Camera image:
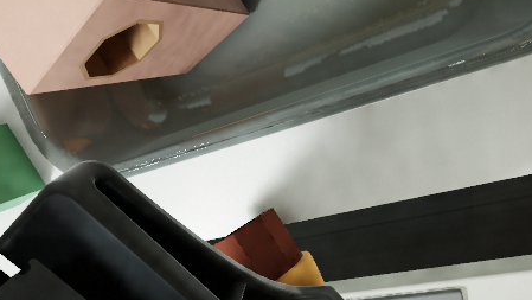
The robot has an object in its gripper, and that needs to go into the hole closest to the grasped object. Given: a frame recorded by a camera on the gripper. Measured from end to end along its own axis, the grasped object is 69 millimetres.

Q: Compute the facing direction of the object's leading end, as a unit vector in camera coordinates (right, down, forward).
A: [-0.56, -0.83, 0.02]

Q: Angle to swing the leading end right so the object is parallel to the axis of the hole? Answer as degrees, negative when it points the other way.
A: -1

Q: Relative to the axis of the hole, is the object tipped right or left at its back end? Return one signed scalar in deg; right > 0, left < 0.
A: -1

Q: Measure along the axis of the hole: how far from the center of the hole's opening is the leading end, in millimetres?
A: 81.5 mm

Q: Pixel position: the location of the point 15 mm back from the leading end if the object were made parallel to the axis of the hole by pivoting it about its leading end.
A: (259, 257)

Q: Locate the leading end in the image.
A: (239, 227)

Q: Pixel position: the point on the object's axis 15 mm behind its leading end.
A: (259, 258)

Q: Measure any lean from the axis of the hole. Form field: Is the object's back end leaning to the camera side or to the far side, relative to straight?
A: The back end leans 7° to the camera side.

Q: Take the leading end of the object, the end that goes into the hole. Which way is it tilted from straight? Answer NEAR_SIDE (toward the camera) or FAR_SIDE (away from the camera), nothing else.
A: FAR_SIDE

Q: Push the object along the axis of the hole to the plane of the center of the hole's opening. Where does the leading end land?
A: (119, 54)
